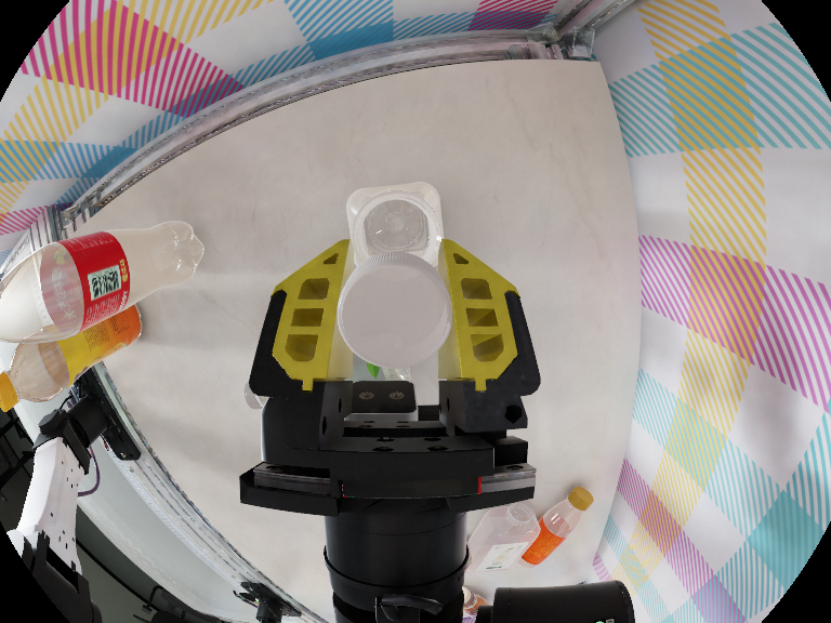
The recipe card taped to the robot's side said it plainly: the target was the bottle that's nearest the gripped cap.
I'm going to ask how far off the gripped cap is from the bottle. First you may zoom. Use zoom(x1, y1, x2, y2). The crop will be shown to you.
zoom(210, 170, 510, 470)
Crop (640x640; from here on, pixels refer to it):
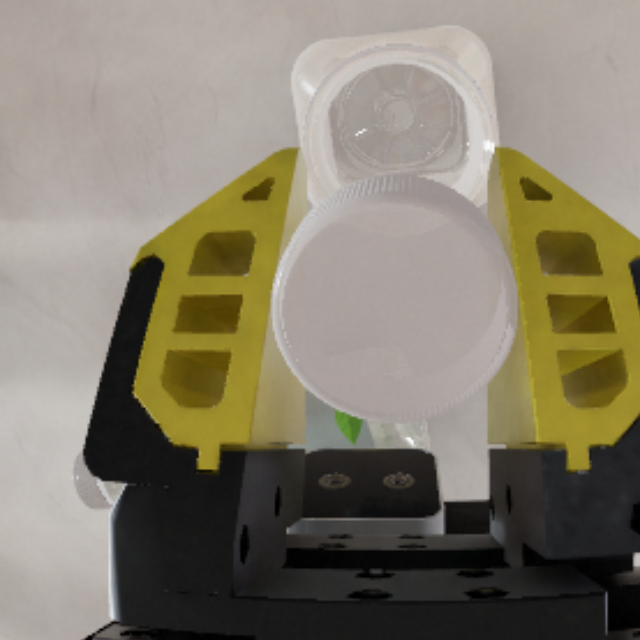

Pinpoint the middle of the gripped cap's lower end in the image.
x=395, y=285

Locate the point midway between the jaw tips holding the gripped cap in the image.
x=397, y=153

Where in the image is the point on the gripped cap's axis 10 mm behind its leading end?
x=395, y=305

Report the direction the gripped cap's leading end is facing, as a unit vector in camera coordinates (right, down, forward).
[-0.05, -0.35, 0.94]

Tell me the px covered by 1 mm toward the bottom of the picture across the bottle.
5.3

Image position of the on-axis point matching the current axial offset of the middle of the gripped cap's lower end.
x=398, y=150

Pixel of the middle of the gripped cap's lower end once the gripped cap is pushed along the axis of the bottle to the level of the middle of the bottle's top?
x=395, y=267

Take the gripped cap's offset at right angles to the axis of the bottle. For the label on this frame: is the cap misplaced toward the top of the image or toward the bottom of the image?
Bottom

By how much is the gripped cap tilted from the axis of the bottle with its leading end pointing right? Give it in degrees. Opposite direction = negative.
1

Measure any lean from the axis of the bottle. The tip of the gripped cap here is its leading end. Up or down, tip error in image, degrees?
Up 2°

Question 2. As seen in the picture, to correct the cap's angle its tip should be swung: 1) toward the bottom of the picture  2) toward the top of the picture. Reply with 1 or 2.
1
